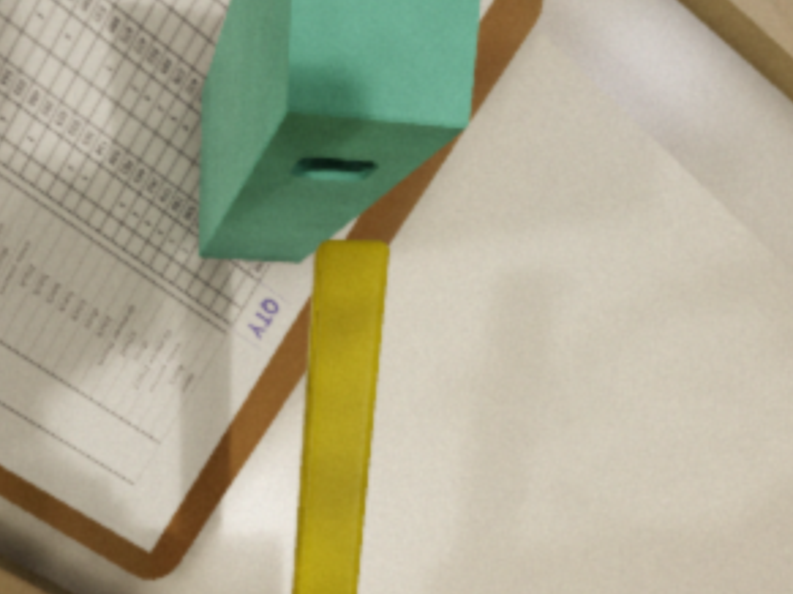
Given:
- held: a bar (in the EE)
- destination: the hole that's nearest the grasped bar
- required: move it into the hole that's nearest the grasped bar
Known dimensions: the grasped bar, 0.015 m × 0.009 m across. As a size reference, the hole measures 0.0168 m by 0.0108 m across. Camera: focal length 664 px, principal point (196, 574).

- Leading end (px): (352, 242)
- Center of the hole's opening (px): (333, 169)
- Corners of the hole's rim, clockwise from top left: (301, 155), (383, 162), (362, 182), (286, 176)
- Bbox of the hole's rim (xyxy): [286, 155, 383, 182]
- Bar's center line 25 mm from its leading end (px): (342, 367)
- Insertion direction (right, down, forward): [0.02, -0.98, -0.21]
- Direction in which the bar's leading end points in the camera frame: [0.02, -0.96, -0.27]
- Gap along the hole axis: 13.4 mm
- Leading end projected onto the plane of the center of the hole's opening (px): (356, 171)
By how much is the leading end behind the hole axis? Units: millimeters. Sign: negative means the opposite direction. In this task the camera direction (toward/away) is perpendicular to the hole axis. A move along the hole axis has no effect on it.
1.8
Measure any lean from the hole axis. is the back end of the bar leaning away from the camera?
yes
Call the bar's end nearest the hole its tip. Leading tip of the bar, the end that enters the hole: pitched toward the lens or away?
Toward the lens
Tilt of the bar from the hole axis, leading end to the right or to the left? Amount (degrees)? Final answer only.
1 degree right
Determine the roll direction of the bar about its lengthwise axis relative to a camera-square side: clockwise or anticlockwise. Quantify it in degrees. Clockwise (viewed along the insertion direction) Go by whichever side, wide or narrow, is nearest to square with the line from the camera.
10 degrees clockwise
